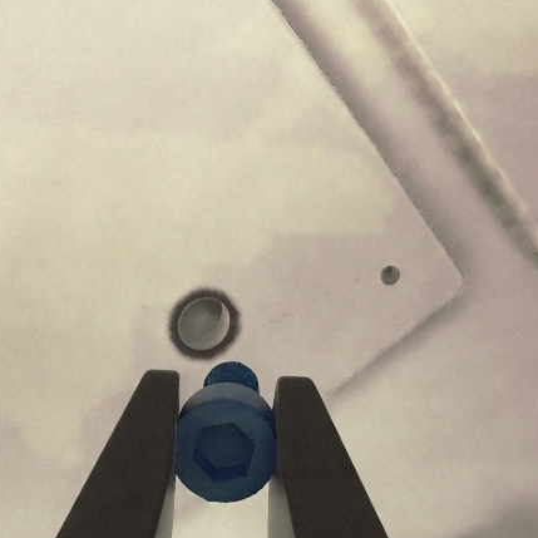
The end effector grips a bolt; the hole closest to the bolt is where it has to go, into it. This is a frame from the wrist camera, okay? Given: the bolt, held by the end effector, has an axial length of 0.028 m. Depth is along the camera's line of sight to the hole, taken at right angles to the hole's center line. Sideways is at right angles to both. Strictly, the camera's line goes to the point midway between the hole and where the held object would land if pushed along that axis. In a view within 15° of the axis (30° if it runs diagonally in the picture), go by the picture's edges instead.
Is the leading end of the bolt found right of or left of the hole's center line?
Left
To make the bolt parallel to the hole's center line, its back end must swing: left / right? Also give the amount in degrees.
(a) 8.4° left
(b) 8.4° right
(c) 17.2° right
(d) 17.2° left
b
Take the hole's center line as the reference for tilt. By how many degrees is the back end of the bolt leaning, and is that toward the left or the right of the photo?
8.4°, toward the left.
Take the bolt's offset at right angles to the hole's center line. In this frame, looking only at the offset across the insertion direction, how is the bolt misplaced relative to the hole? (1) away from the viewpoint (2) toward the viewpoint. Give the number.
1
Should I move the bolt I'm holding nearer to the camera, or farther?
I should move it nearer.
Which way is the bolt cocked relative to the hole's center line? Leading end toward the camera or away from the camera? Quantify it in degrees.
Away, 7.1°
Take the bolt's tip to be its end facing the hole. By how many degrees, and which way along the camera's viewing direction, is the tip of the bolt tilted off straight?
7.1° away from the camera
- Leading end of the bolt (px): (231, 387)
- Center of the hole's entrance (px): (204, 325)
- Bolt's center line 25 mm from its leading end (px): (225, 443)
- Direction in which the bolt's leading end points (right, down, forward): [0.08, -0.24, 0.97]
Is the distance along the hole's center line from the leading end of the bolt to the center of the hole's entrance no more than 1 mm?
No
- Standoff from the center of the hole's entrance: 3.07 cm
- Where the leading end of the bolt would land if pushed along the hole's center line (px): (202, 334)
